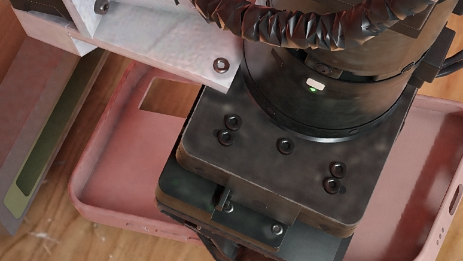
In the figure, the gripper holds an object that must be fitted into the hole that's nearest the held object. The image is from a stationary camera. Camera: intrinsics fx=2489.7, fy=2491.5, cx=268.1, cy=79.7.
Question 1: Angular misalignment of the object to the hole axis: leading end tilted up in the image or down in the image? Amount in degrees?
0°
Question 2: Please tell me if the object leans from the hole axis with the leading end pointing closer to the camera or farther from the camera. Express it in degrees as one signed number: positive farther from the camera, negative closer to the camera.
-1
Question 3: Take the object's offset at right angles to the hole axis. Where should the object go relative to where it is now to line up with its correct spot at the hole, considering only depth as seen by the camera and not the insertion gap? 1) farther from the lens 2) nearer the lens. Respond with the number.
2
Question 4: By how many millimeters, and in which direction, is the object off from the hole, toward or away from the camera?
2.0 mm away from the camera
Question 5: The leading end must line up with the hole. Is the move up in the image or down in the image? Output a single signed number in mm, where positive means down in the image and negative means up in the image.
-4.2
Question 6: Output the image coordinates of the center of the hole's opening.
x=63, y=110
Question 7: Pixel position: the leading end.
x=102, y=128
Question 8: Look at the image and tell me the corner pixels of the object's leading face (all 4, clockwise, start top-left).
x=129, y=57, x=139, y=72, x=74, y=201, x=63, y=186
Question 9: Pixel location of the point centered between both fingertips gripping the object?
x=270, y=167
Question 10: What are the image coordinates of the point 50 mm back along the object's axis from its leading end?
x=213, y=151
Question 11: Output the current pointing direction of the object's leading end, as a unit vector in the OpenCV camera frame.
[-0.86, -0.16, 0.48]
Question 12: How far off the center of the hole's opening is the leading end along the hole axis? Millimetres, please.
18.0 mm
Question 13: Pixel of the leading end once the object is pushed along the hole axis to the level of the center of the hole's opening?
x=64, y=121
